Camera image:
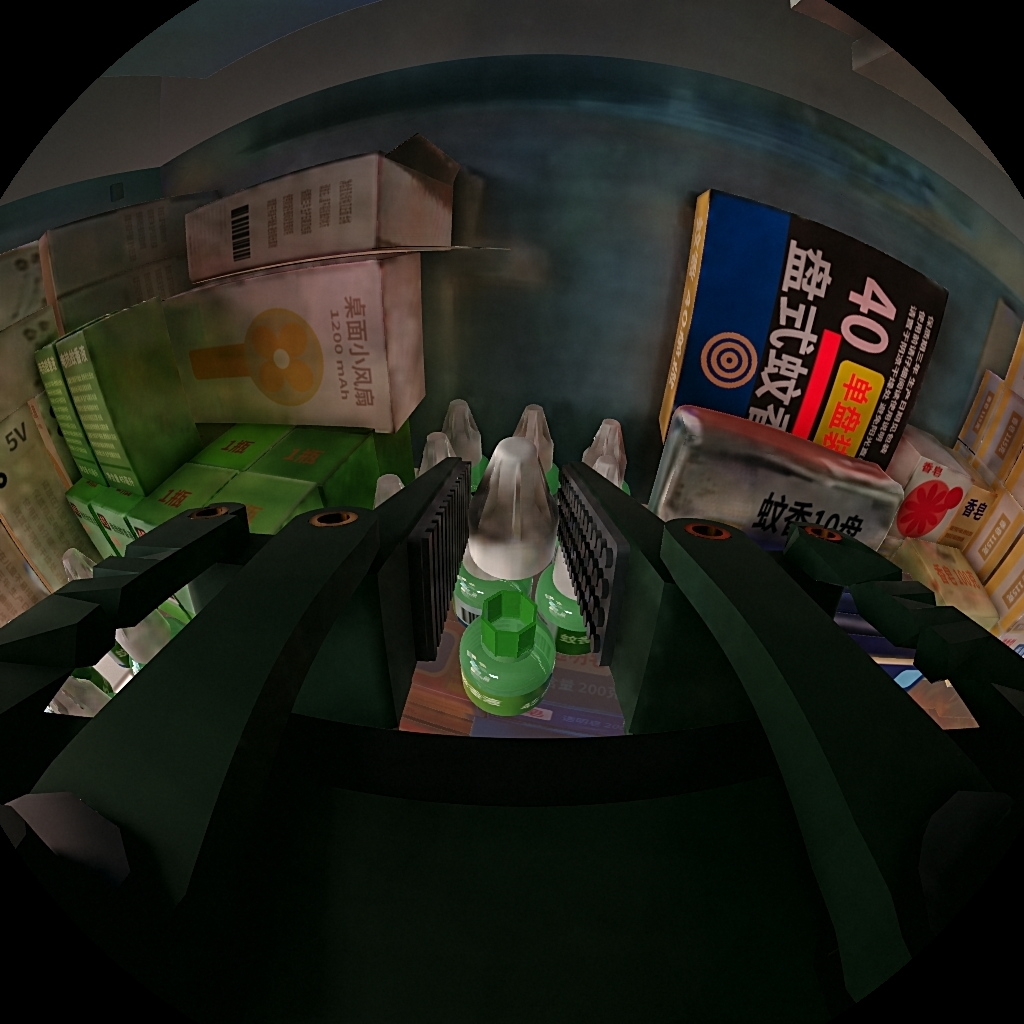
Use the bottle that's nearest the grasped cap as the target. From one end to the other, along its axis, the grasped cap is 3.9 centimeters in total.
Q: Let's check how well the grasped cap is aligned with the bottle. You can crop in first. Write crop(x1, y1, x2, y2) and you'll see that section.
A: crop(320, 350, 670, 700)
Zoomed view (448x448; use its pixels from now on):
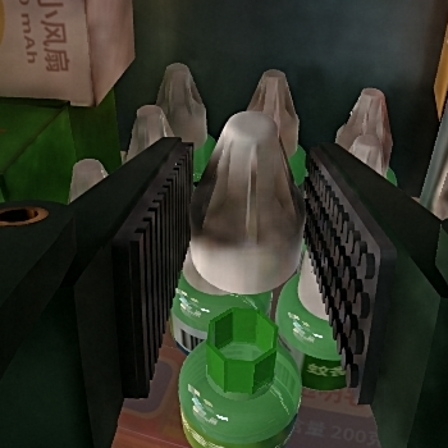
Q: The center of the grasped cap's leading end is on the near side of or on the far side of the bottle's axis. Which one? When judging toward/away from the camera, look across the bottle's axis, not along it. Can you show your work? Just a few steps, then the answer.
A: Bottom at (245, 248), bottle at (242, 335)
Gap along the axis ≈ 32.6 mm
Pushed straight on, it lands at (241, 329)
Its miss has a component of 6.0 px to the far side
Scale that way ≈ 2.76 px/mm
Offset = 6.0 / 2.76 = 2.2 mm
=> far side
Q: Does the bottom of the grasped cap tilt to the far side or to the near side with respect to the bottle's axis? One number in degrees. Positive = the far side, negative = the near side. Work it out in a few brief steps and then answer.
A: If it were straight, the grasped cap would be seen about 46° from end-on
It's seen about 37° from end-on
Its top leans 46 - 37 = 9° to the near side, so its bottom points to the far side
=> 9
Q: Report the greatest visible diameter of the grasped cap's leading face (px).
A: 110 px
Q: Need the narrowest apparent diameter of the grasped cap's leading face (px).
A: 88 px
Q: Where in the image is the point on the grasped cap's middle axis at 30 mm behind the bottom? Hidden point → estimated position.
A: (250, 158)
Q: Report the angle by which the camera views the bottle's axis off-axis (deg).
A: 37°
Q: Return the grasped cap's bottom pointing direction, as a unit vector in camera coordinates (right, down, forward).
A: [-0.03, 0.66, 0.75]
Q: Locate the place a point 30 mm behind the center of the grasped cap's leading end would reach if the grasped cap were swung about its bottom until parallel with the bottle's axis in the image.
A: (250, 144)
